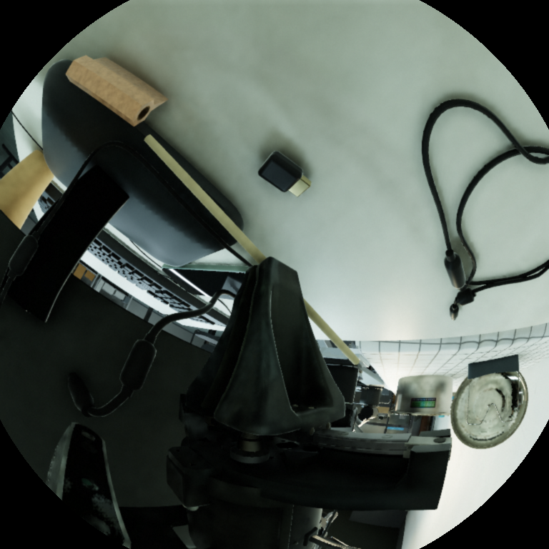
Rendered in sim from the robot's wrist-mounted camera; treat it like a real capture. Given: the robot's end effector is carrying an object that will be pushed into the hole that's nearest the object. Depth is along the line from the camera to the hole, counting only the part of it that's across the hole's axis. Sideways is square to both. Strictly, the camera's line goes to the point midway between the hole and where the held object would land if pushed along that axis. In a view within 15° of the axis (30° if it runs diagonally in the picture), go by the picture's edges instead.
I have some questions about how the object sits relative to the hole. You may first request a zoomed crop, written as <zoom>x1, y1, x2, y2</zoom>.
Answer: <zoom>100, 70, 210, 180</zoom>
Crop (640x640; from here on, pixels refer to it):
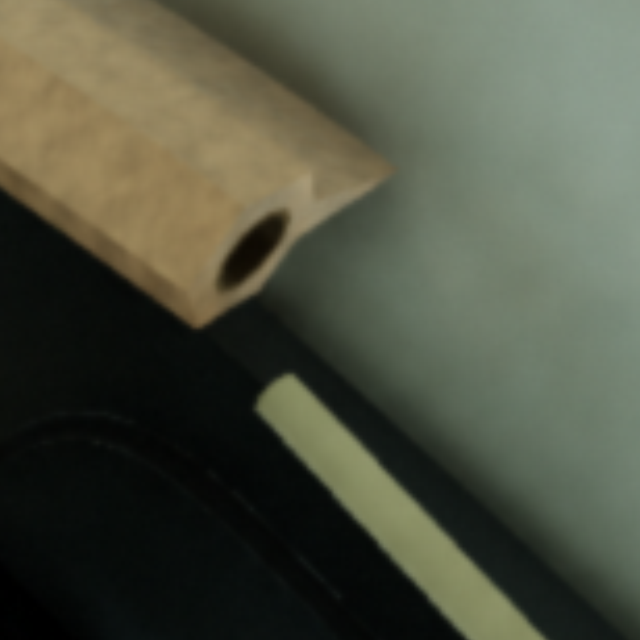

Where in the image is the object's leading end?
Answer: (276, 394)

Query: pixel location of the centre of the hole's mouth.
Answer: (252, 250)

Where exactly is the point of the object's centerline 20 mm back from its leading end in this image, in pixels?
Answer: (412, 539)

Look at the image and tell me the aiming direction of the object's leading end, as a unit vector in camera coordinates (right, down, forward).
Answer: [-0.64, -0.69, -0.34]

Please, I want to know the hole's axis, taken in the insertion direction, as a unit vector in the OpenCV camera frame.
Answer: [-0.68, -0.52, -0.53]

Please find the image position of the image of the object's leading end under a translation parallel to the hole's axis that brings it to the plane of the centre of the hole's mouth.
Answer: (187, 327)

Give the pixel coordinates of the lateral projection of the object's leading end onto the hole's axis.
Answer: (342, 317)

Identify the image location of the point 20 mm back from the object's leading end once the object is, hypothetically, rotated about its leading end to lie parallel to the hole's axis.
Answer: (444, 523)

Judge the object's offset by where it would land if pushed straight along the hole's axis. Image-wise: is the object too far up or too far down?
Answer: Too far down

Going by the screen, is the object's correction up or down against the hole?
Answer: The correction is up on the screen.

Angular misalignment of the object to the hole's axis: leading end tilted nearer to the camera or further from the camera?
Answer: Further

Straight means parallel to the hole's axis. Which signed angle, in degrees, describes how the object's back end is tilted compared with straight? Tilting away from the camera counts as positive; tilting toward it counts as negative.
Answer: -13°

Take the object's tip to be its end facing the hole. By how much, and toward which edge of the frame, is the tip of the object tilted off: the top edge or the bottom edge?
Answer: 7° toward the top edge

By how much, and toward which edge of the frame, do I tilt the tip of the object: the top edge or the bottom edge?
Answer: 7° toward the bottom edge
